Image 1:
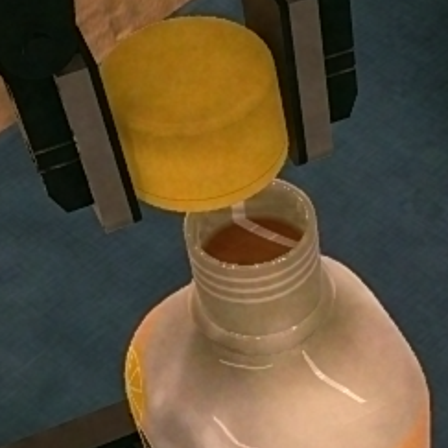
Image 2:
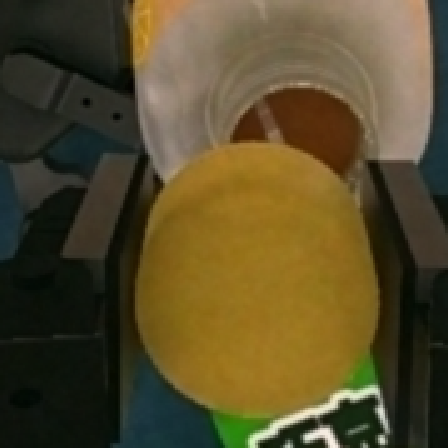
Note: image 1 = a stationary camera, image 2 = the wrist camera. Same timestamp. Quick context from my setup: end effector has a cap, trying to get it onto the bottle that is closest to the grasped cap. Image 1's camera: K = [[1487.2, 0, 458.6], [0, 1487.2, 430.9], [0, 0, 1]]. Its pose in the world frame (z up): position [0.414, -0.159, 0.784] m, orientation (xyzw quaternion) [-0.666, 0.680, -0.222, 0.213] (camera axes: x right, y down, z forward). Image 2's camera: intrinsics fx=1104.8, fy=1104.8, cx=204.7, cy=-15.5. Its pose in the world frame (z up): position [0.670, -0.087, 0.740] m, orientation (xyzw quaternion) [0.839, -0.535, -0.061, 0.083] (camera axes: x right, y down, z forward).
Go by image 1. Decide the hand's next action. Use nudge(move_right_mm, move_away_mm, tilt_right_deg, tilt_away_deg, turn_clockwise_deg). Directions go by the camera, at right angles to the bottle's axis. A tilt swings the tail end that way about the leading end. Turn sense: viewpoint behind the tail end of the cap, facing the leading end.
nudge(6.5, 5.8, 2, -1, 0)
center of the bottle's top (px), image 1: [249, 221]
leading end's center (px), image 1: [202, 151]
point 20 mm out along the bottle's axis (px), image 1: [238, 146]
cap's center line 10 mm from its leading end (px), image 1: [193, 108]
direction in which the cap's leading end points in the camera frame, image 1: [0.03, 0.60, 0.80]
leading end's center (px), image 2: [255, 246]
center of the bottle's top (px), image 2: [299, 155]
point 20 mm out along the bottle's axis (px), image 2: [308, 205]
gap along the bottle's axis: 25.2 mm
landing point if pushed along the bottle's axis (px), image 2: [250, 178]
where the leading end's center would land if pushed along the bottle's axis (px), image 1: [220, 248]
